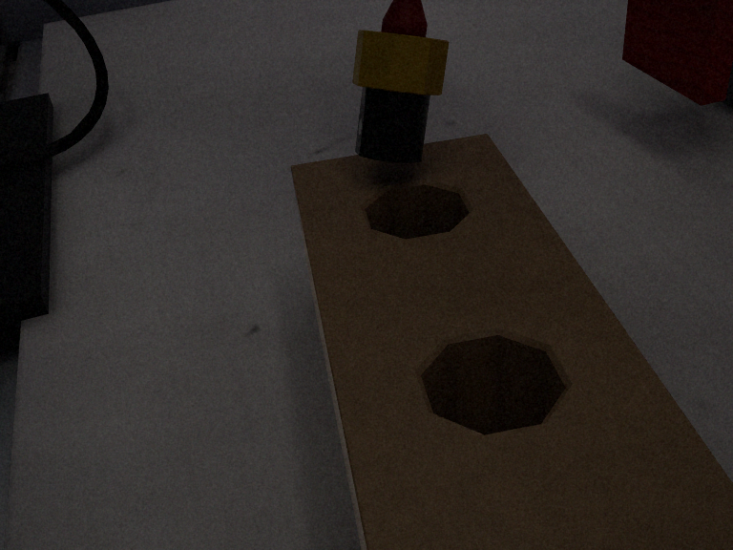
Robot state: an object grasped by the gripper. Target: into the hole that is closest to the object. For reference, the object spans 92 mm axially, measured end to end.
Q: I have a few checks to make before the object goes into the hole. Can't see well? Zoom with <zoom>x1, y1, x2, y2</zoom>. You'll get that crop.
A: <zoom>200, 0, 580, 380</zoom>
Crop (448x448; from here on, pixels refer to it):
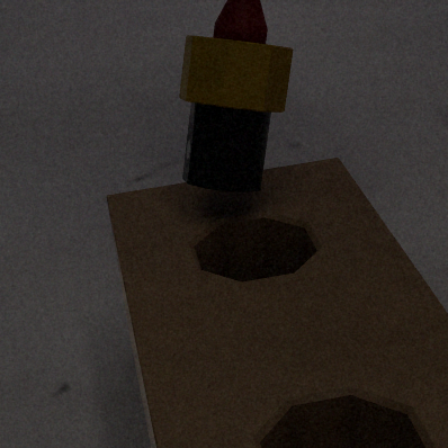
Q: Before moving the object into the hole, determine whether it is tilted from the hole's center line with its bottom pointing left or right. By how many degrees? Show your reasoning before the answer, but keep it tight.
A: Bottom at [220, 185]
30 mm back along its center line: [239, 41]
If it were straight, that would be at [209, 49]
The difference has a component of 30.7 px right
At about 4.96 px/mm, that's 30.7 / 4.96 = 6.2 mm
Its rear end leans asin(6.2 / 30) = 12° that way, so its bottom points left
=> 12° left
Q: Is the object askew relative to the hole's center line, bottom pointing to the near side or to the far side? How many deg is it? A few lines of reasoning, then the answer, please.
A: If it were straight, the object would be seen about 63° from end-on
It's seen about 82° from end-on
Its rear end leans 82 - 63 = 19° to the far side, so its bottom points to the near side
=> 19° to the near side
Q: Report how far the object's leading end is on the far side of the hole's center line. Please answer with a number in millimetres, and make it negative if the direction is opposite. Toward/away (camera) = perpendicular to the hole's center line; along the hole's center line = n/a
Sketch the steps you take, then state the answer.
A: Bottom at [220, 185], hole at [254, 244]
Gap along the axis ≈ 6.5 mm
Pushed straight in, it lands at [223, 212]
Its miss has a component of 35.0 px to the far side
Scale that way ≈ 2.35 px/mm
Offset = 35.0 / 2.35 = 14.9 mm
=> 14.9
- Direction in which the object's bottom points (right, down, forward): [-0.12, 0.95, 0.28]
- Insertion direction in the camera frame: [0.09, 0.81, 0.58]
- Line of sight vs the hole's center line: 59°
